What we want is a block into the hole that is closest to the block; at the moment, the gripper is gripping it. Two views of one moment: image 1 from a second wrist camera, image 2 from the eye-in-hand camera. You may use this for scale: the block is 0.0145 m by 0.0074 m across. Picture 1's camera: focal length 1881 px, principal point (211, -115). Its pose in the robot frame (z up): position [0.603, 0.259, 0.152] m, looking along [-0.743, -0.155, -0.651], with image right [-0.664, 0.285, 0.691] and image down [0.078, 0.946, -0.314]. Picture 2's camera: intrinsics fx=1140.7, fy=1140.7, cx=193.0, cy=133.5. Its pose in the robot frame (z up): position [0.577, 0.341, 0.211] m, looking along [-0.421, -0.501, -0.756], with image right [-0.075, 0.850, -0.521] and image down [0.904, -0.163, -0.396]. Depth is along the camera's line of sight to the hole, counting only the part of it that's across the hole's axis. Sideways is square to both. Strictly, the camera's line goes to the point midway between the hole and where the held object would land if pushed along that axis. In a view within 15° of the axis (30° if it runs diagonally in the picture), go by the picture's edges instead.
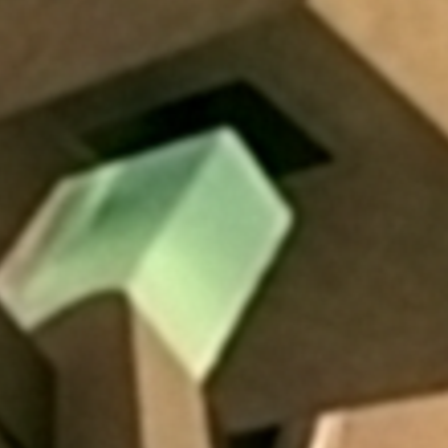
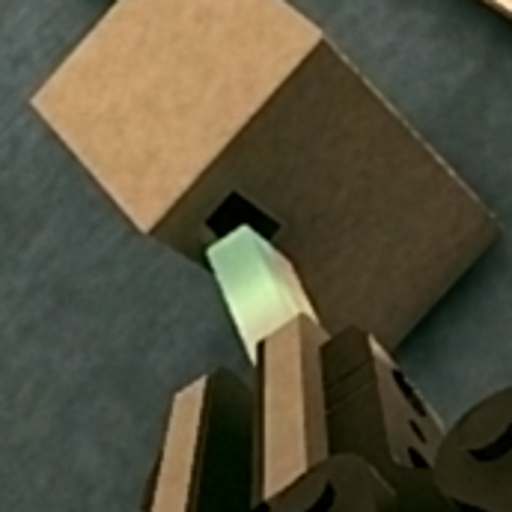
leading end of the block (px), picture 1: (175, 197)
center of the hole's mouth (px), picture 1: (202, 148)
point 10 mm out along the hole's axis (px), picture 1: (156, 278)
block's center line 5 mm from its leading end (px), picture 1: (141, 249)
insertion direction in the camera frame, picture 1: [0.28, -0.71, 0.64]
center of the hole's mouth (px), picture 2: (239, 230)
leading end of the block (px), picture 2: (248, 255)
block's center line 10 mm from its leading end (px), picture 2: (271, 306)
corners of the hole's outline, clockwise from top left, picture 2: (233, 189), (282, 225), (245, 267), (193, 234)
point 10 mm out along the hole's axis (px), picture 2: (276, 269)
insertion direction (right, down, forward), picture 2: [-0.54, -0.54, 0.65]
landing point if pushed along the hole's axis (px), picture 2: (228, 234)
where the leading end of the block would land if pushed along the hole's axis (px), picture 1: (199, 129)
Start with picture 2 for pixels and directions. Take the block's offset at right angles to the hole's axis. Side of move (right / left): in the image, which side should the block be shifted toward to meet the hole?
Right
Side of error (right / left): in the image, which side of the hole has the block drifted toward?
Left
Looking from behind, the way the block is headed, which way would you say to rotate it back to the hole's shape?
Counterclockwise.
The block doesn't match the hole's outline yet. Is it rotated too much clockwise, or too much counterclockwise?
It's rotated too much clockwise.
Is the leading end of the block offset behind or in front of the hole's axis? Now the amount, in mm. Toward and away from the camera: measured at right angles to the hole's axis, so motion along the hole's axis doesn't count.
in front, 1 mm
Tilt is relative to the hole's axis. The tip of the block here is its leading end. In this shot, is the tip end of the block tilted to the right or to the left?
It's tilted to the right.
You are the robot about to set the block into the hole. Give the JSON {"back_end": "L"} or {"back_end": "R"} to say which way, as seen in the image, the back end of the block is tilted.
{"back_end": "L"}
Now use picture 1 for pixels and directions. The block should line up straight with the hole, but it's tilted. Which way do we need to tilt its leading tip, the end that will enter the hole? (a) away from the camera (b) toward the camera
b
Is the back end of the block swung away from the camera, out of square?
No
